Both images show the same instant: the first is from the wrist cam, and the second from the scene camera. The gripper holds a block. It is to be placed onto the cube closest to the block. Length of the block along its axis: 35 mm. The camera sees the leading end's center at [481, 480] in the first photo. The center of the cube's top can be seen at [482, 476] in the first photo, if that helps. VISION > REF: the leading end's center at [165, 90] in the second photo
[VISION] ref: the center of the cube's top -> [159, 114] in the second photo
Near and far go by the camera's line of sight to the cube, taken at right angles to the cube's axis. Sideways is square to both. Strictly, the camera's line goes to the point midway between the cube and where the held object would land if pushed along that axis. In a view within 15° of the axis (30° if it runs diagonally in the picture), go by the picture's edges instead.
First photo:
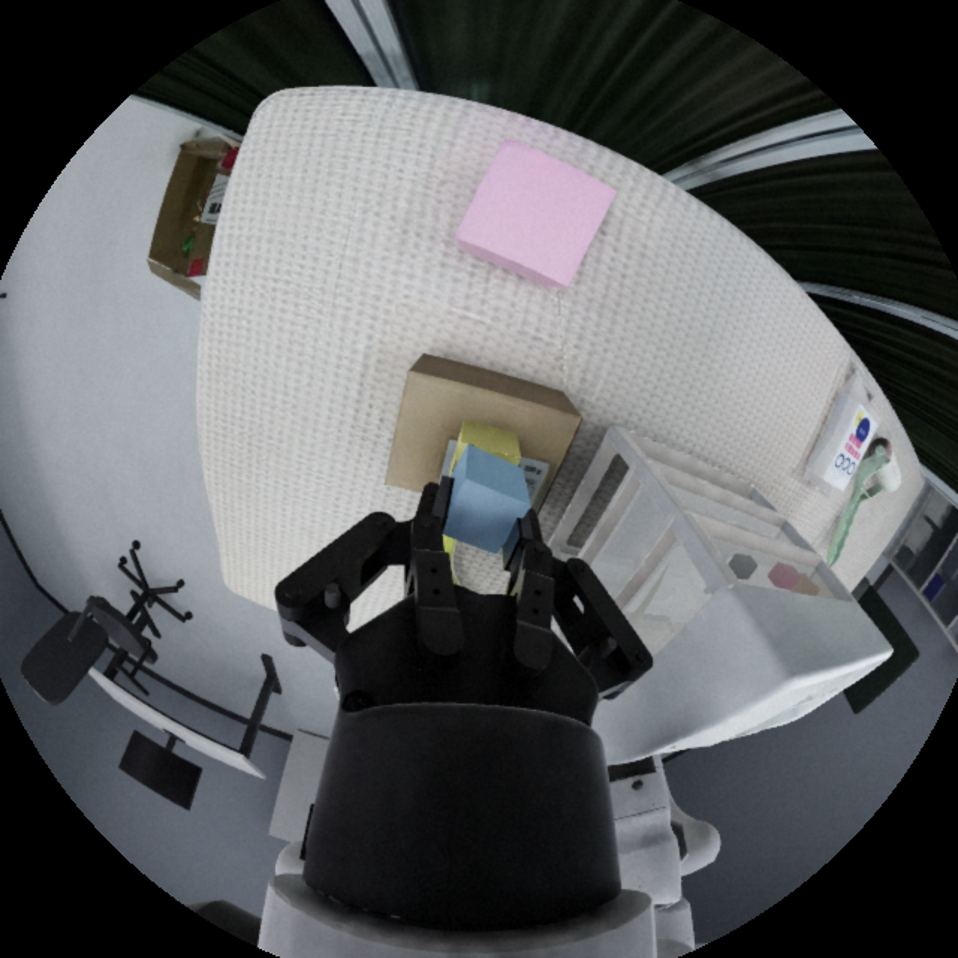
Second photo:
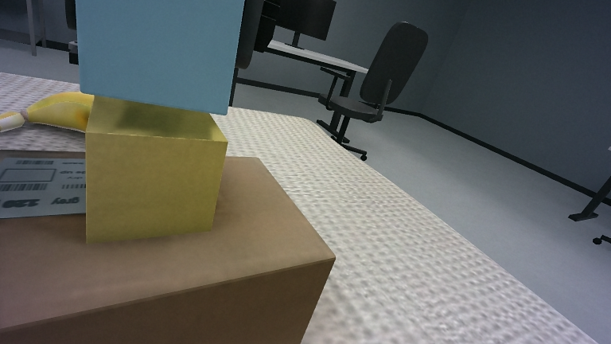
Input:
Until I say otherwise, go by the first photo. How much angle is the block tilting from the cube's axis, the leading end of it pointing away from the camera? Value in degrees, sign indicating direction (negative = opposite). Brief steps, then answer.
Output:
If it were straight, the block would be seen about 31° from end-on
It's seen about 32° from end-on
Its rear end leans 32 - 31 = 1° farther from the camera, so its leading end points closer to the camera
=> -1
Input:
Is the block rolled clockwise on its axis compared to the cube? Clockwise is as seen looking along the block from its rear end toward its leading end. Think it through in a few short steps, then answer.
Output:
Across its leading end, its midline runs from [454, 468] to [508, 491]
Matched to the cube, that would run from [452, 472] to [510, 487]
So it's rolled about 10° clockwise
=> yes
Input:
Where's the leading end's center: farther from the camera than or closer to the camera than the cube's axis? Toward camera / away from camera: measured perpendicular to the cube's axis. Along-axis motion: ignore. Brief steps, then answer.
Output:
The first photo: leading end at [481, 480], cube at [482, 476]
The second photo: leading end at [165, 90], cube at [159, 114]
Let g be the gap along the axis, d the offset away from the first photo's camera, and s the offset to the right in the first photo
s ≈ -0.3 mm
In the first photo it looks 2.3 mm out along the axis: 0.5 g + 0.87 d = 2.3
In the second photo it looks 7.4 mm out along the axis: 0.94 g + 0.3 d - 0.13 s = 7.4
Solving: g = 8.6 mm, d = -2.3 mm
=> closer
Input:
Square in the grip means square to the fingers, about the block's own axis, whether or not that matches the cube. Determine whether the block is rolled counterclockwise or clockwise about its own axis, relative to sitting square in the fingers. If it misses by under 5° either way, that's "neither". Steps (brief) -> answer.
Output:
Across its leading end, its midline runs from [454, 468] to [508, 491]
Square in the fingers, that would run from [452, 473] to [510, 487]
So it's rolled about 11° clockwise
=> clockwise
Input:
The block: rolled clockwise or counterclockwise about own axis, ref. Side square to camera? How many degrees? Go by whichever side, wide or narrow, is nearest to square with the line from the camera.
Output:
clockwise, 28°
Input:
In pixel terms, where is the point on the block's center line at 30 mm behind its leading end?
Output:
[482, 513]
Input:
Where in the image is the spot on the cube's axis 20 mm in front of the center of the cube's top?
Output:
[482, 495]
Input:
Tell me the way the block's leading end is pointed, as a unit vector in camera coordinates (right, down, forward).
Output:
[0.00, -0.52, 0.85]
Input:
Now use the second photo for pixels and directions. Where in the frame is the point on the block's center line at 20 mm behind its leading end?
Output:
[169, 18]
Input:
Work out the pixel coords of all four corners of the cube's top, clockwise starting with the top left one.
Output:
[93, 90], [204, 104], [229, 141], [84, 131]
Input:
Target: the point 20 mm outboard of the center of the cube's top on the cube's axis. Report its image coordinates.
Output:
[163, 48]
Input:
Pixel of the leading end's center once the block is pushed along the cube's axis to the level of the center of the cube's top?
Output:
[163, 117]
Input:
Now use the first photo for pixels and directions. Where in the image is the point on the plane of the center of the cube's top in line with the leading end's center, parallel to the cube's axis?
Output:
[481, 472]
